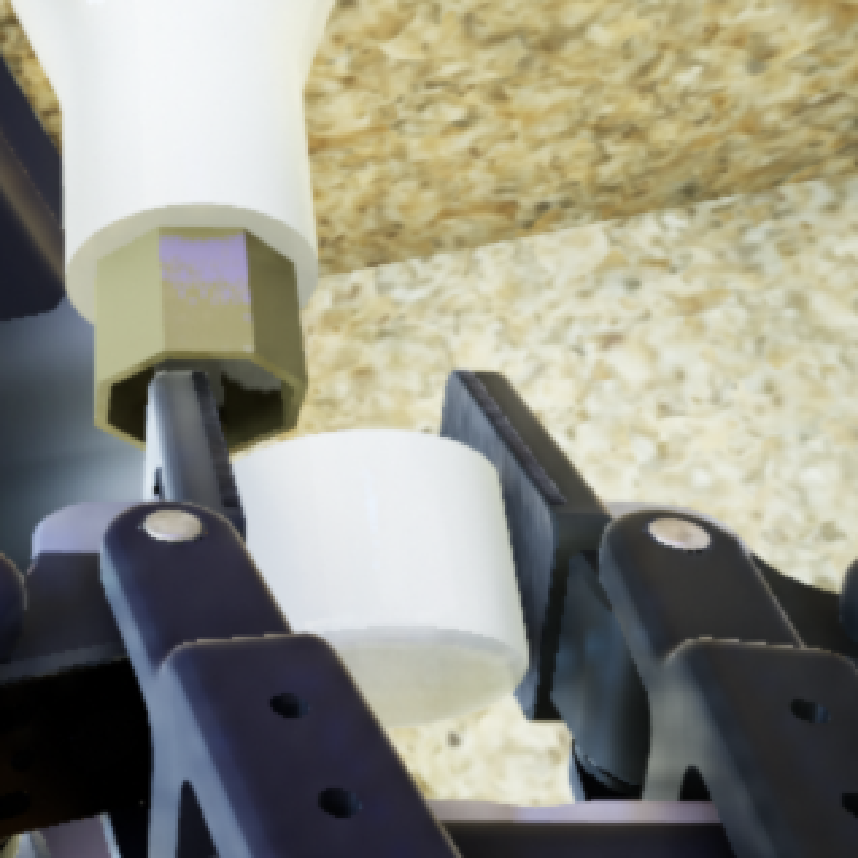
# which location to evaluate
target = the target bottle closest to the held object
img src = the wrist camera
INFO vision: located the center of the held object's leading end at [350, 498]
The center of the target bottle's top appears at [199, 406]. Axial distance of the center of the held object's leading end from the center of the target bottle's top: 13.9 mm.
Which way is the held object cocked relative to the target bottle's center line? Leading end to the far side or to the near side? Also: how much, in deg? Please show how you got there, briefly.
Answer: If it were straight, the held object would be seen about 64° from end-on
It's seen about 65° from end-on
Its tail end leans 65 - 64 = 1° to the far side, so its leading end points to the near side
So: 1° to the near side
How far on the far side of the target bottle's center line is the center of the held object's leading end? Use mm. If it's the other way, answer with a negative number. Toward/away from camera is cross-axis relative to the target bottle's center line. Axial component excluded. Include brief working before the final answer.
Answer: Leading end at [350, 498], target bottle at [199, 406]
Gap along the axis ≈ 13.9 mm
Pushed straight on, it lands at [335, 384]
Its miss has a component of 11.3 px to the near side
Scale that way ≈ 4.46 px/mm
Offset = 11.3 / 4.46 = 2.5 mm
So: -2.5
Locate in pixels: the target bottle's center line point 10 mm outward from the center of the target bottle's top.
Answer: [204, 486]
